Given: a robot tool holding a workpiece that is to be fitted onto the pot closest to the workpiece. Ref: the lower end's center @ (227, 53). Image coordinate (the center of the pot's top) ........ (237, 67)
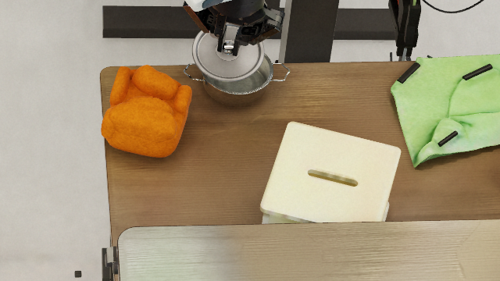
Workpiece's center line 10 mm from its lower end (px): (227, 49)
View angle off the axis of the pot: 45°
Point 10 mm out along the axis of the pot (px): (237, 62)
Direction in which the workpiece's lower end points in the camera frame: [-0.05, 0.50, 0.87]
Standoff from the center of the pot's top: 16.2 mm
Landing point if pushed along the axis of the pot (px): (226, 61)
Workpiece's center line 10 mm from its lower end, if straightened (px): (227, 48)

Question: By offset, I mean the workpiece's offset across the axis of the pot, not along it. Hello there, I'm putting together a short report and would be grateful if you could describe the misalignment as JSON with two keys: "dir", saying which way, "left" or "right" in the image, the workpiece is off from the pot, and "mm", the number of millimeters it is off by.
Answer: {"dir": "left", "mm": 15.5}

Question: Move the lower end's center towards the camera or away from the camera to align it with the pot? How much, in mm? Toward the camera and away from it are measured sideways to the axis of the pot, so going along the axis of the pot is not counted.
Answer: Towards, 9.4 mm

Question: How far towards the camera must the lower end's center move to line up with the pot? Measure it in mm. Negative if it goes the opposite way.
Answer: 9.4

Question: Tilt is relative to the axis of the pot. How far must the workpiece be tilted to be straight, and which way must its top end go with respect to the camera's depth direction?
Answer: 13 degrees, top end away from the camera
